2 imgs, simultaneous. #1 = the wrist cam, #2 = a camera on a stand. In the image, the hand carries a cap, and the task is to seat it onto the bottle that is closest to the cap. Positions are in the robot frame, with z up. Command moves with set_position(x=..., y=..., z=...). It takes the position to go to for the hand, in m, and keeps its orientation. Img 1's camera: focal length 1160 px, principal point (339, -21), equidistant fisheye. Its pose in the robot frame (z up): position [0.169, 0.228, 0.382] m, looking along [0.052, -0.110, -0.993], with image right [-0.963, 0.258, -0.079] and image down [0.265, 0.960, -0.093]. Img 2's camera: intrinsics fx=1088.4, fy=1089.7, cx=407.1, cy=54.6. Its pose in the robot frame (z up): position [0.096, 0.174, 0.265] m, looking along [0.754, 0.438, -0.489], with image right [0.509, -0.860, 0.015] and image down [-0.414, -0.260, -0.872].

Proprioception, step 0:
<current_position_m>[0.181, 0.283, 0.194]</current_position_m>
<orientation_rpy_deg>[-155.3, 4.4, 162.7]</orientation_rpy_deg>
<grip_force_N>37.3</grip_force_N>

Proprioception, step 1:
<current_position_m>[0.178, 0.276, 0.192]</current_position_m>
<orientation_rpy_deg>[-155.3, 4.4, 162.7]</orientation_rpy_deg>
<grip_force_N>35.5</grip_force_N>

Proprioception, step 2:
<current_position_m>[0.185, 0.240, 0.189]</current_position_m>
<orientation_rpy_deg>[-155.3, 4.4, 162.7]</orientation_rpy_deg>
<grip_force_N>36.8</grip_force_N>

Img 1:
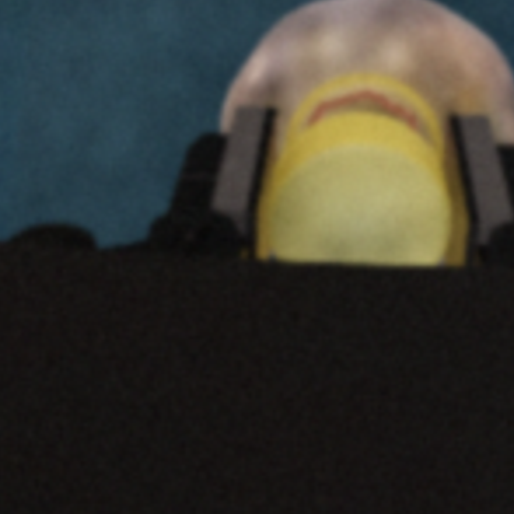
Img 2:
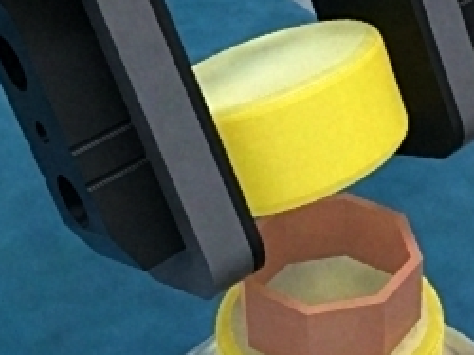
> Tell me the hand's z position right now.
0.189 m

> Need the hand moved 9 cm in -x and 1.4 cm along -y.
set_position(x=0.095, y=0.226, z=0.189)

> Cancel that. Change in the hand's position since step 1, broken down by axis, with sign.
[0.007, -0.036, -0.003]

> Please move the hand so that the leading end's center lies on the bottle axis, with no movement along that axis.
set_position(x=0.184, y=0.235, z=0.189)
